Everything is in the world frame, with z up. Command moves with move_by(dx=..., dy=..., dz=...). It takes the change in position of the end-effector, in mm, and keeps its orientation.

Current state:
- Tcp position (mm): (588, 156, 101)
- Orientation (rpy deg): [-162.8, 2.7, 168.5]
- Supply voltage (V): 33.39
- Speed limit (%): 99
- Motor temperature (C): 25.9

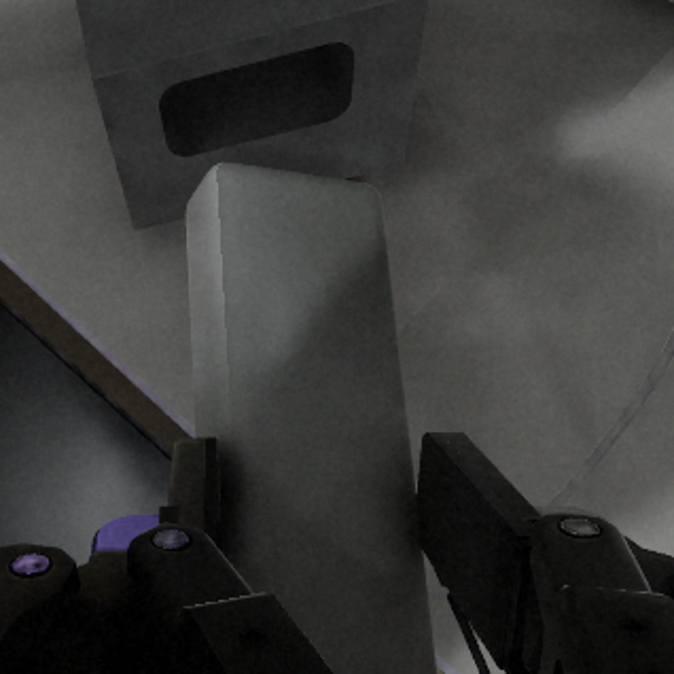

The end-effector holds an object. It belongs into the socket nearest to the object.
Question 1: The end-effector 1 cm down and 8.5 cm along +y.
move_by(dx=0, dy=85, dz=-10)
